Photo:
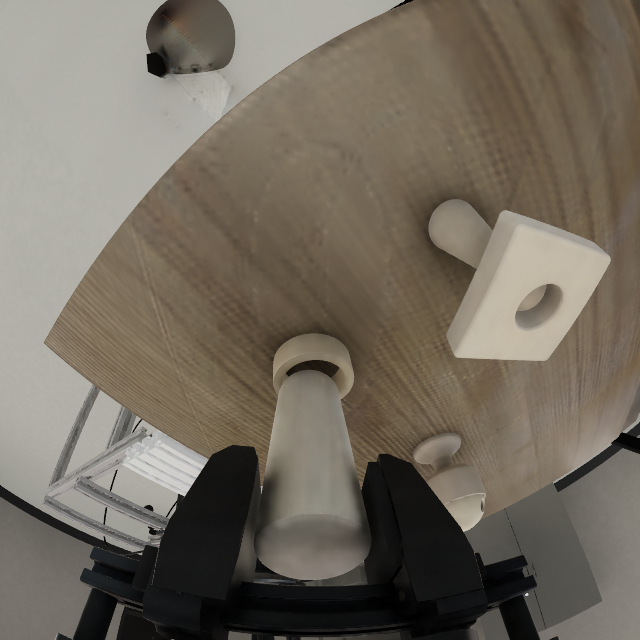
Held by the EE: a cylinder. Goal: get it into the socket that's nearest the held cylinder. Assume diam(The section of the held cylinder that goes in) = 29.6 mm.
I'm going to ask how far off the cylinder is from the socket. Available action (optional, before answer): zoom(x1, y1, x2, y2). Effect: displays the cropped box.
zoom(150, 340, 450, 640)
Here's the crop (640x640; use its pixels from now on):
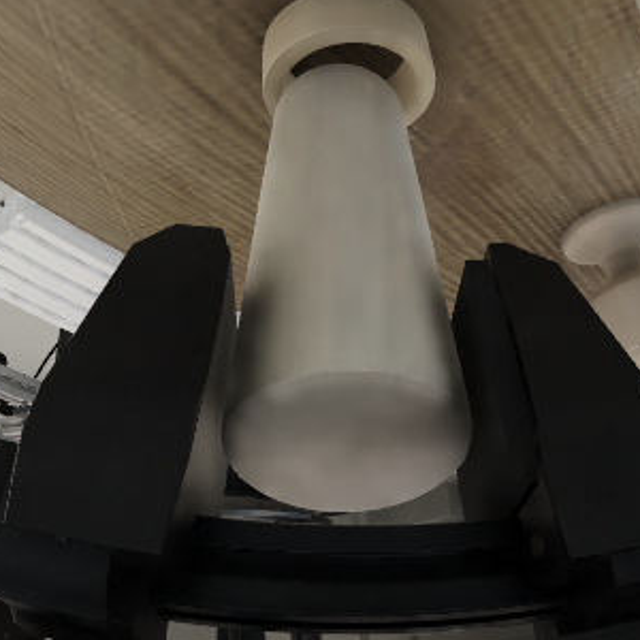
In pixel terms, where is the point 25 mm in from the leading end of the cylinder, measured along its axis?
(342,177)
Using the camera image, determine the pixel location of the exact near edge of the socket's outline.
(345,44)
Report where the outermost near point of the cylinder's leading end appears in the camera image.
(332,63)
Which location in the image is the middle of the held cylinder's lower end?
(338,123)
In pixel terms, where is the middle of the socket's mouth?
(350,94)
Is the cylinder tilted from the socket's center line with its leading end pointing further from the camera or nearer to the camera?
Further
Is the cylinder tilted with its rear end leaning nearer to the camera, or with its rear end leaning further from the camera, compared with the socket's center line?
Nearer
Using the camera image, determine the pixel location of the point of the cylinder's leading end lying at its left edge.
(274,128)
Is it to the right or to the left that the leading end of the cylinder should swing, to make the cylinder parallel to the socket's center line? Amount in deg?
0.2 degrees left
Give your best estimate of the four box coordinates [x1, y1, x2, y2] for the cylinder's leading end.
[274, 63, 403, 178]
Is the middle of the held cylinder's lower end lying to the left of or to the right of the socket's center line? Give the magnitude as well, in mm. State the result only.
3.2 mm left
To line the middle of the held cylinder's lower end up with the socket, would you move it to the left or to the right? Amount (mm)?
3.2 mm right
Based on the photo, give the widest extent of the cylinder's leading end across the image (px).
129
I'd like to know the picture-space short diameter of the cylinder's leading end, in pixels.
115
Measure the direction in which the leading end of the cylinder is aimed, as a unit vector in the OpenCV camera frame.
[-0.06, -0.20, 0.98]
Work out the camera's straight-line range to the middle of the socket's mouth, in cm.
16.4 cm
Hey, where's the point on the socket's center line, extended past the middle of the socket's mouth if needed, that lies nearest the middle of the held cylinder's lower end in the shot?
(352,121)
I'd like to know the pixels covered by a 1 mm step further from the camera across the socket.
2.8
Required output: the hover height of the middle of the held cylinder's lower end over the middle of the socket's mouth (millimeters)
8.6
